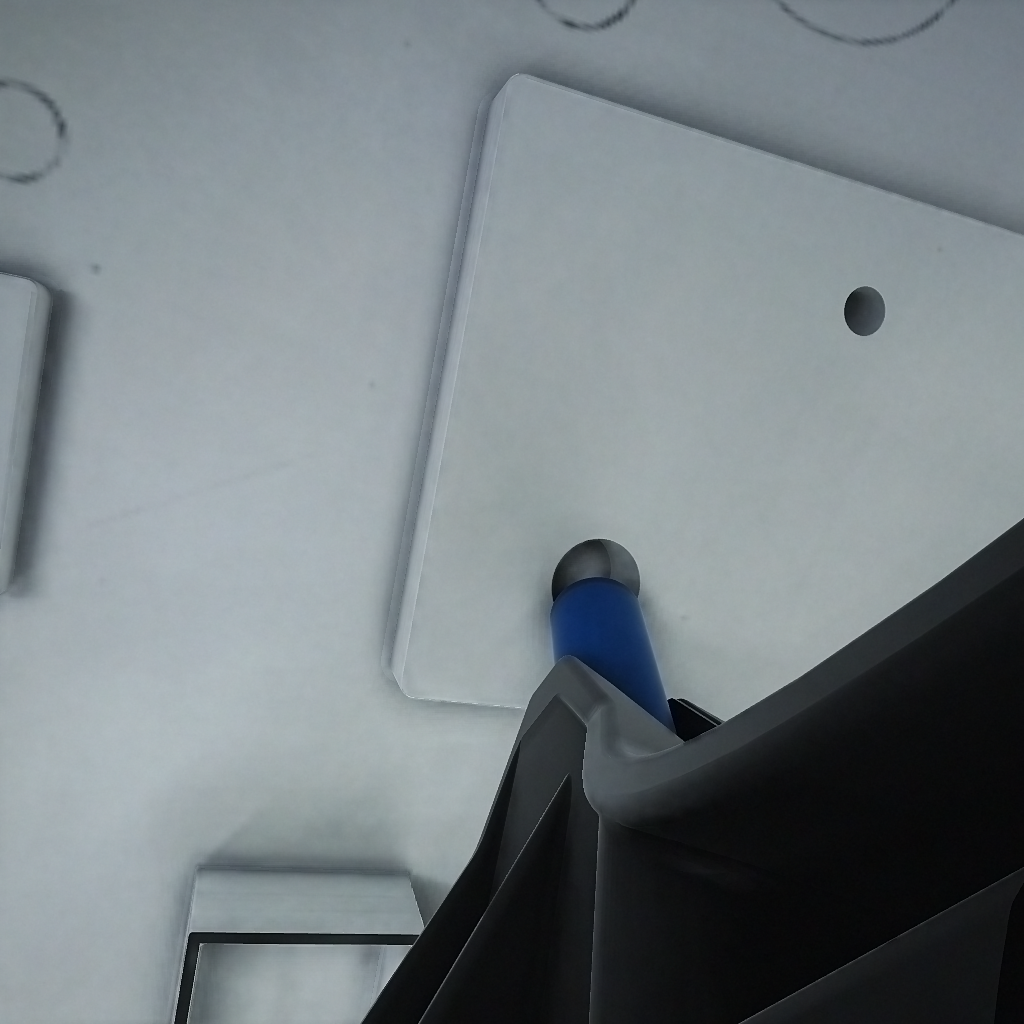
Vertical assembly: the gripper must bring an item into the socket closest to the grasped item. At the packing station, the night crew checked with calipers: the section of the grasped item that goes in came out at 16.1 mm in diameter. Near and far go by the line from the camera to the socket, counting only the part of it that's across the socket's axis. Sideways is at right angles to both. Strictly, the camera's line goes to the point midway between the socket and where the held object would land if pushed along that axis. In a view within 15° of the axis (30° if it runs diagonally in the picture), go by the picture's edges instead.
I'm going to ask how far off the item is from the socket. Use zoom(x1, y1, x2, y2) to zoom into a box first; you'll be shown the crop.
zoom(530, 460, 750, 680)
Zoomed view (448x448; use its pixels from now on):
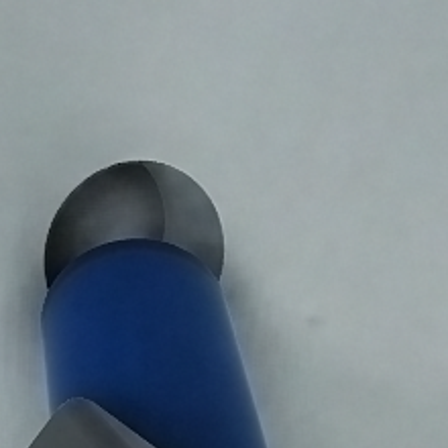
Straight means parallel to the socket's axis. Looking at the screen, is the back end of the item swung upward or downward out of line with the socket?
downward
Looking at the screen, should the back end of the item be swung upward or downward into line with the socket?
upward
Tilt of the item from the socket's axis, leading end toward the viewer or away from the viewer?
away
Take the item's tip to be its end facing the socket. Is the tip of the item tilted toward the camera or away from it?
away
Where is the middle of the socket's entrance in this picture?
(136, 255)
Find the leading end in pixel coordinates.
(133, 318)
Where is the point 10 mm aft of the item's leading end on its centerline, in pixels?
(145, 381)
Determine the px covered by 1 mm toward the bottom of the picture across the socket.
11.3
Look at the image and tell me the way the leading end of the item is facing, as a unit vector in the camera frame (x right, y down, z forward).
[0.00, -0.40, 0.92]
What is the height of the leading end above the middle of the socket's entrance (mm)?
4.4 mm
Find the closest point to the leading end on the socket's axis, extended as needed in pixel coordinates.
(155, 266)
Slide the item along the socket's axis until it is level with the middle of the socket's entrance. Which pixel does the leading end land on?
(115, 306)
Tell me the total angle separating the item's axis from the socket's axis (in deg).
23°
